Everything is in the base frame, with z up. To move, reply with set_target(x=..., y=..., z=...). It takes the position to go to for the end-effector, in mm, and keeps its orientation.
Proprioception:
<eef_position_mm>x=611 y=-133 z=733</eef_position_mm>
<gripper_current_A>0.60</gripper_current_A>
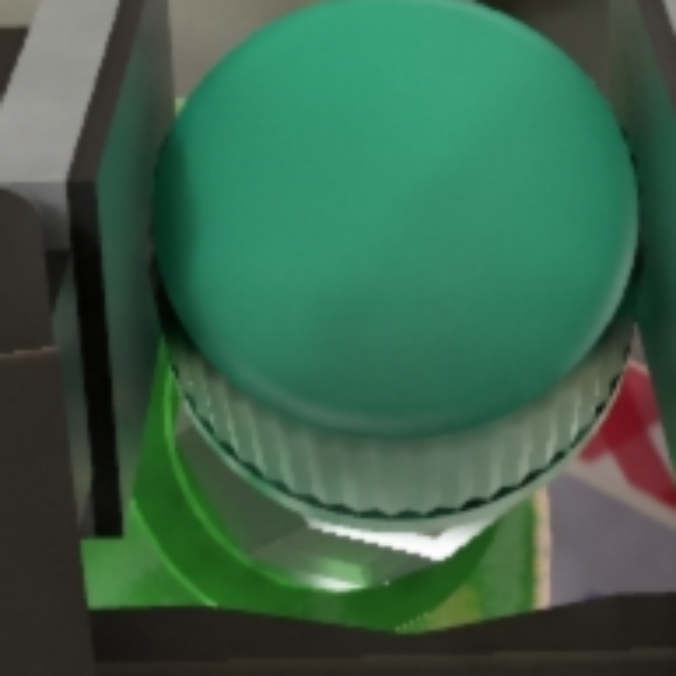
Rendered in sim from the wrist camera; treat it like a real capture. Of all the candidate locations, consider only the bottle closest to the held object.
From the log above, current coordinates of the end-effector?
x=611 y=-133 z=733
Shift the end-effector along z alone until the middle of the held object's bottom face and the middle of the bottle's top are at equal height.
set_target(x=611, y=-133, z=721)
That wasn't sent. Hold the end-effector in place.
set_target(x=611, y=-133, z=733)
